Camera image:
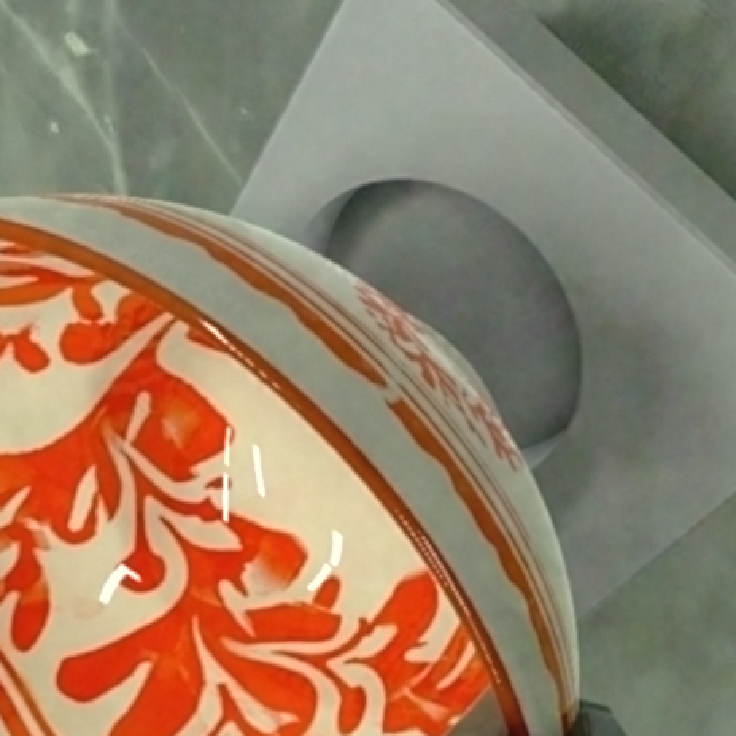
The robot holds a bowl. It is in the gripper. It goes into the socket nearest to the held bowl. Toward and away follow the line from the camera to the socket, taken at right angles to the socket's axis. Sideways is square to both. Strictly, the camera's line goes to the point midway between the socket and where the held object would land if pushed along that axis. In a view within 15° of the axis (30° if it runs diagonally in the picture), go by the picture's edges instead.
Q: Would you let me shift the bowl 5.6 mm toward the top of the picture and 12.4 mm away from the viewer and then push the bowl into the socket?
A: Not yet. That move goes the wrong way. Swing the bowl's rear end 3° toward the viewer, pivoting on its leading end. Shift the bowl 5.6 mm toward the top of the picture and 12.4 mm toward the viewer. Then guide it straight in.
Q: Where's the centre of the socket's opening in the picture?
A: [425, 344]
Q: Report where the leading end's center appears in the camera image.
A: [381, 431]
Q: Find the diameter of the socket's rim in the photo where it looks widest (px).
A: 335 px
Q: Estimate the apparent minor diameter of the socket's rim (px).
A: 267 px
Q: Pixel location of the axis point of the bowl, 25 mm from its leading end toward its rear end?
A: [294, 510]
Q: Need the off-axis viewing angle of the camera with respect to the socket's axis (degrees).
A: 37°
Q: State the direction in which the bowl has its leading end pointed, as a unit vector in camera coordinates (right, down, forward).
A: [0.47, -0.51, 0.73]
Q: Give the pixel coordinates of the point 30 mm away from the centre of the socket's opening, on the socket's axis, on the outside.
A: [330, 428]
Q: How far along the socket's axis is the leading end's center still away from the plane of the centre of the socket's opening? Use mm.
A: 8.3 mm
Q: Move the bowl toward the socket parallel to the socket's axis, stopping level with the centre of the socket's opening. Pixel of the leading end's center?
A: [405, 409]
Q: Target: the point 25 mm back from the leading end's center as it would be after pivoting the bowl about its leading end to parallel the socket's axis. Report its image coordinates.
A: [300, 509]
